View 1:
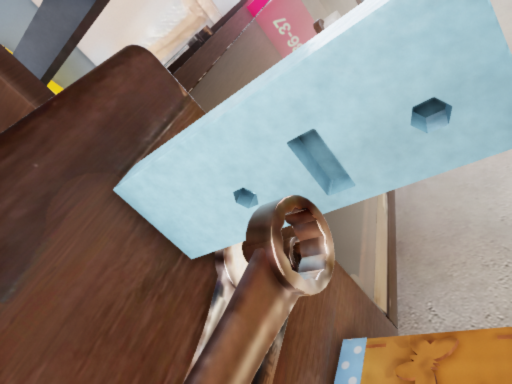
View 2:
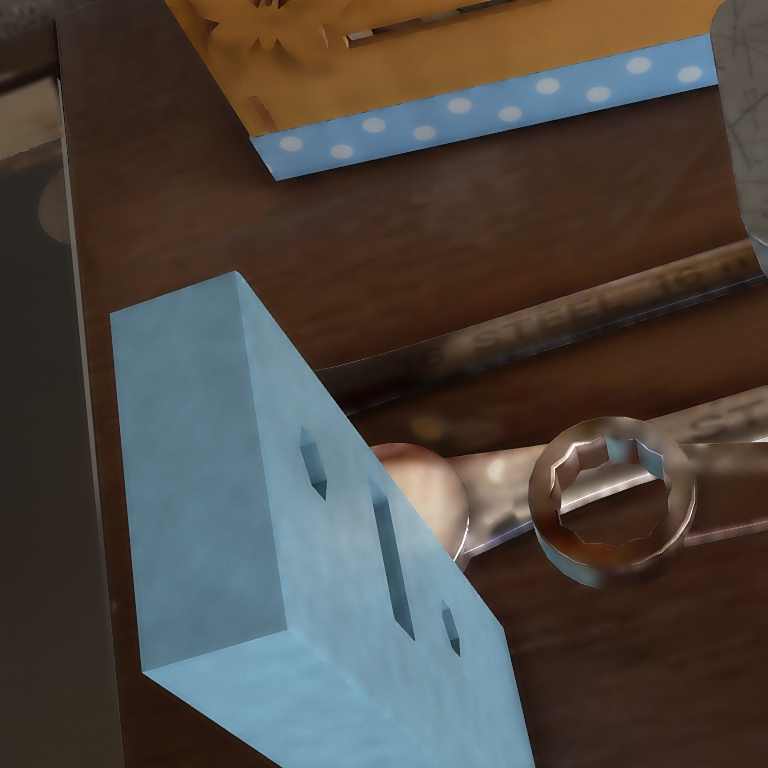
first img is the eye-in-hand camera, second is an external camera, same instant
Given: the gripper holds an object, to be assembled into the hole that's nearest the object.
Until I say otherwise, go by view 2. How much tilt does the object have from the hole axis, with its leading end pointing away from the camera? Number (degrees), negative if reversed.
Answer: -1
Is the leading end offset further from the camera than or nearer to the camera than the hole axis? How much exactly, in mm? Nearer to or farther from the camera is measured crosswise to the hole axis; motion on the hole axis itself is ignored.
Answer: Further, 1.6 mm
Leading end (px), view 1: [308, 215]
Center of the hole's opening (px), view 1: [321, 164]
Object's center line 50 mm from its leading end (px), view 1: [237, 346]
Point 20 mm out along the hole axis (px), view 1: [313, 198]
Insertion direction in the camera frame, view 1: [0.28, -0.65, 0.71]
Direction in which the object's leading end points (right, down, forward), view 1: [0.44, -0.57, 0.70]
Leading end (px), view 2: [530, 511]
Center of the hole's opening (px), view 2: [390, 555]
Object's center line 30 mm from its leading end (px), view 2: [698, 492]
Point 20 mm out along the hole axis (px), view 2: [494, 524]
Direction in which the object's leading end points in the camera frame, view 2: [-0.98, 0.13, 0.17]
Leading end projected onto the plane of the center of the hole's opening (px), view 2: [391, 553]
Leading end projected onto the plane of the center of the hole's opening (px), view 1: [320, 167]
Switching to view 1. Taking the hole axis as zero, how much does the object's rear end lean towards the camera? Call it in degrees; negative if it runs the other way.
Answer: 2
